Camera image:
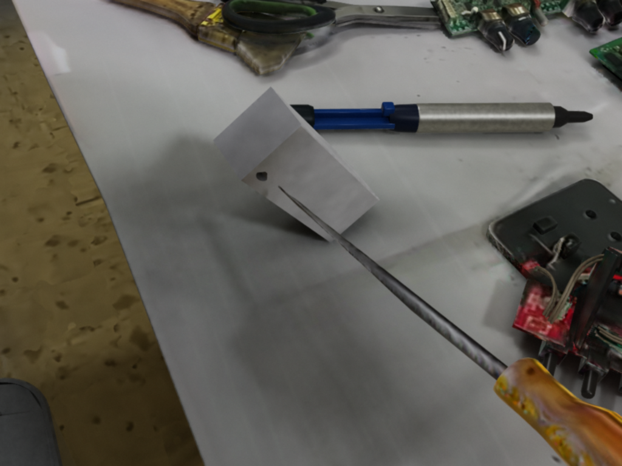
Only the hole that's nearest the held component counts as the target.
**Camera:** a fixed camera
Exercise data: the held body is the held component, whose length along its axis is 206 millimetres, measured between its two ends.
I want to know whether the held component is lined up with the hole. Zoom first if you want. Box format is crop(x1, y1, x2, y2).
crop(220, 140, 320, 240)
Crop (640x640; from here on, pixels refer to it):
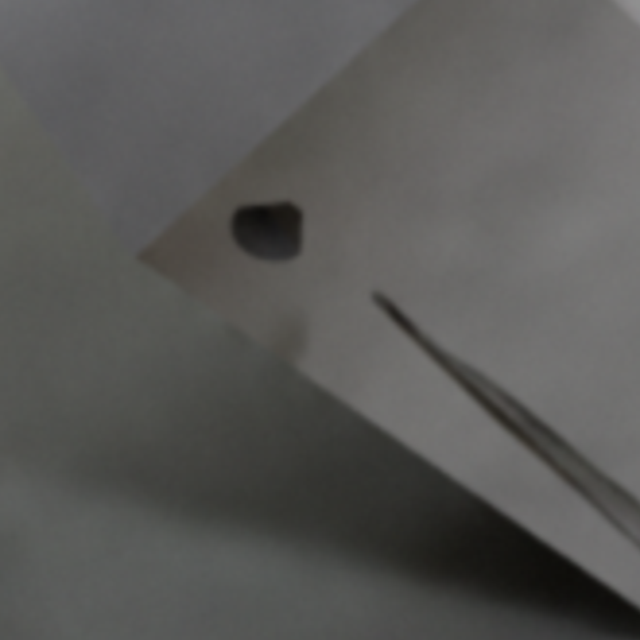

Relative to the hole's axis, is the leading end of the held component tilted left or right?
left

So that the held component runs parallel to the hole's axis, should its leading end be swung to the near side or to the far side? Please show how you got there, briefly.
If it were straight, the held component would be seen about 55° from end-on
It's seen about 41° from end-on
Its back end leans 55 - 41 = 14° to the near side, so its leading end points to the far side
So: near side

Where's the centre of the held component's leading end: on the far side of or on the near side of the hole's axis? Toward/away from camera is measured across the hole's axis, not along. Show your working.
Leading end at (381, 302), hole at (271, 229)
Gap along the axis ≈ 8.7 mm
Pushed straight in, it lands at (316, 212)
Its miss has a component of 12.8 px to the far side
Scale that way ≈ 9.24 px/mm
Offset = 12.8 / 9.24 = 1.4 mm
So: far side
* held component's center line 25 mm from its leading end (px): (588, 484)
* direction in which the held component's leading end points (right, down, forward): [-0.53, -0.48, 0.70]
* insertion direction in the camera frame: [-0.51, -0.70, 0.50]
